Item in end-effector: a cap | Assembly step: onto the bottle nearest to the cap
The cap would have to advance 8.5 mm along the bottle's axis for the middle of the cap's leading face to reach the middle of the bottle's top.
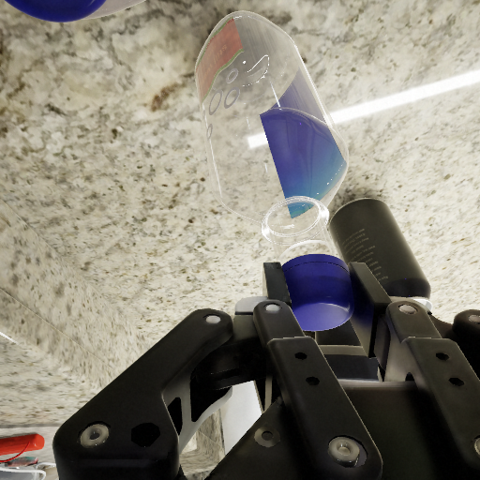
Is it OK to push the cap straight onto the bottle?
Not yet. Tilt the cap's rear end 8° right, pivoting on its leading end. Then guide it straight on.
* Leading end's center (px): (312, 274)
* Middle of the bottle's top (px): (306, 258)
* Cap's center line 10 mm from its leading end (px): (314, 295)
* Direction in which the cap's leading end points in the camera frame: [0.00, -0.78, 0.63]
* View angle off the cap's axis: 56°
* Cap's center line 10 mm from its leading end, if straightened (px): (318, 294)
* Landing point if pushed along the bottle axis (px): (307, 258)
